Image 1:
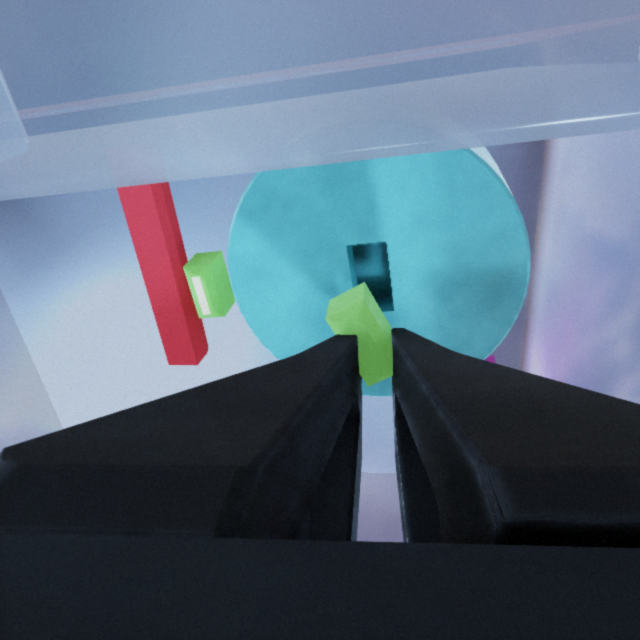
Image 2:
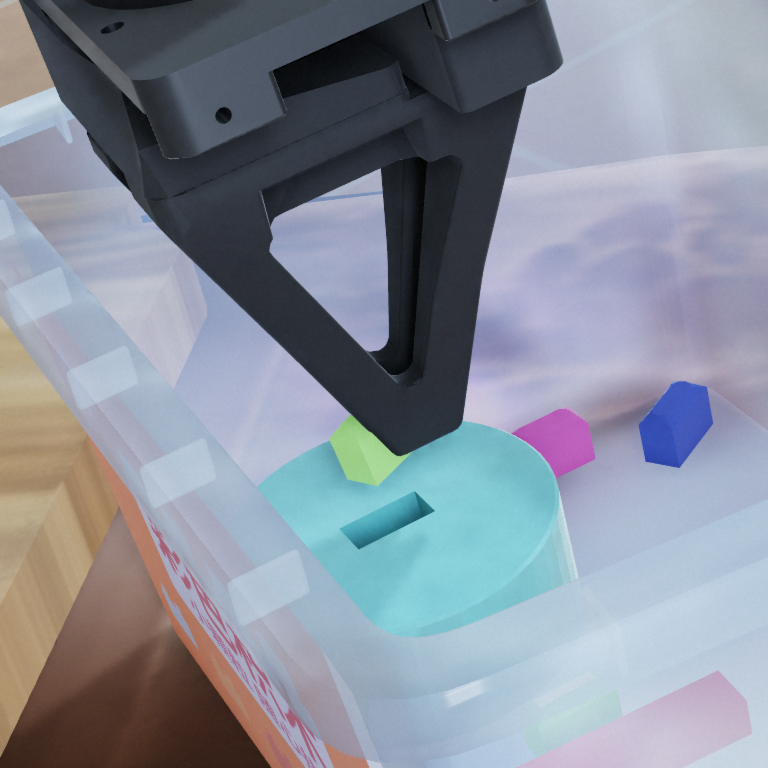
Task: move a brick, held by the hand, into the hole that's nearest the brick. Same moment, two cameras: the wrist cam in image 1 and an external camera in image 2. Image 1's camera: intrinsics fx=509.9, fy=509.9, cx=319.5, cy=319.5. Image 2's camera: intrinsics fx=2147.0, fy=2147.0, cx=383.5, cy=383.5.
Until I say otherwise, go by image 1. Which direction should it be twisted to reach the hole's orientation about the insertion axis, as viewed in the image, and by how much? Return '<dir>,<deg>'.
clockwise,22
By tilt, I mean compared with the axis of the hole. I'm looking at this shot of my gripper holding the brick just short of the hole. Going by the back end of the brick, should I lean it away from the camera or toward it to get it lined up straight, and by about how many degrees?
Away from the camera, 7°
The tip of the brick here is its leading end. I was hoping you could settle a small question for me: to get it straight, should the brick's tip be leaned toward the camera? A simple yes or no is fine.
Yes
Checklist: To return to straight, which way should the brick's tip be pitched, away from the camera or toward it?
The tip should be pitched 7° toward the camera.
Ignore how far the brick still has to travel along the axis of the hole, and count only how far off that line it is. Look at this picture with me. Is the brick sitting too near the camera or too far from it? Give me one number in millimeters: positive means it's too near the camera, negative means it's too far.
-3.6 mm
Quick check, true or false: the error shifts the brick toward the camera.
False
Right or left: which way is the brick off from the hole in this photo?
It's off to the right.
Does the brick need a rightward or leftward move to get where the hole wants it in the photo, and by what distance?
Leftward, 0.9 mm
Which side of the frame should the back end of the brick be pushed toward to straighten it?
Left
